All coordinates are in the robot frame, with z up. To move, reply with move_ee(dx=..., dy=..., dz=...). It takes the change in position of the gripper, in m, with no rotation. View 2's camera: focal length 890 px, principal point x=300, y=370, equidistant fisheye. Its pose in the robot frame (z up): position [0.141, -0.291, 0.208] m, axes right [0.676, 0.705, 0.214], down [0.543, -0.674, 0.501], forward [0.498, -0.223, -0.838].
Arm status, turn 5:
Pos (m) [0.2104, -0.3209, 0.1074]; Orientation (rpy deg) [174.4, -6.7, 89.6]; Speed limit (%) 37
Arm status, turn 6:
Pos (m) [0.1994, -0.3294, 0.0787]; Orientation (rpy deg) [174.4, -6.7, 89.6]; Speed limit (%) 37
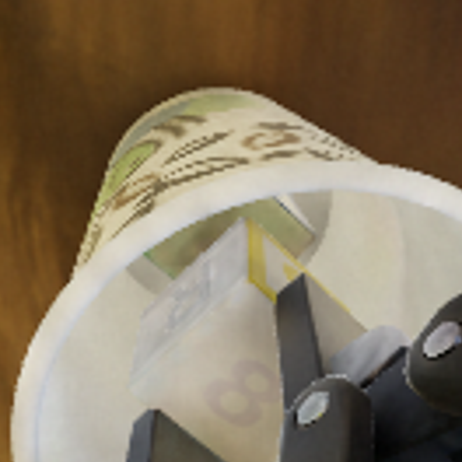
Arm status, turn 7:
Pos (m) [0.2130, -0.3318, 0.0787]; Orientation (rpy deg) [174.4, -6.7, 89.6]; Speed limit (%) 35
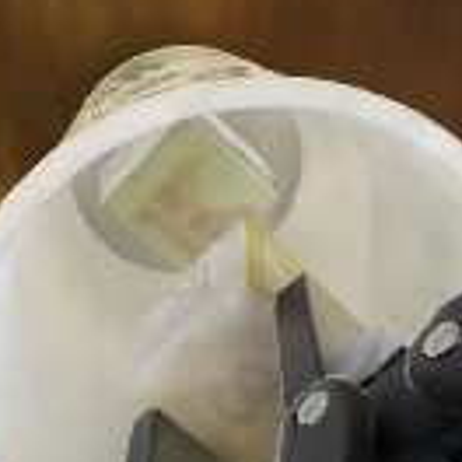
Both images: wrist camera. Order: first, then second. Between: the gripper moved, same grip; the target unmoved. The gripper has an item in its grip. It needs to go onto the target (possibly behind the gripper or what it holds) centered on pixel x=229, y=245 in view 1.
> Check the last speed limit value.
35%
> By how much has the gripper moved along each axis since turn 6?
[0.0136, -0.0024, 0.0000]
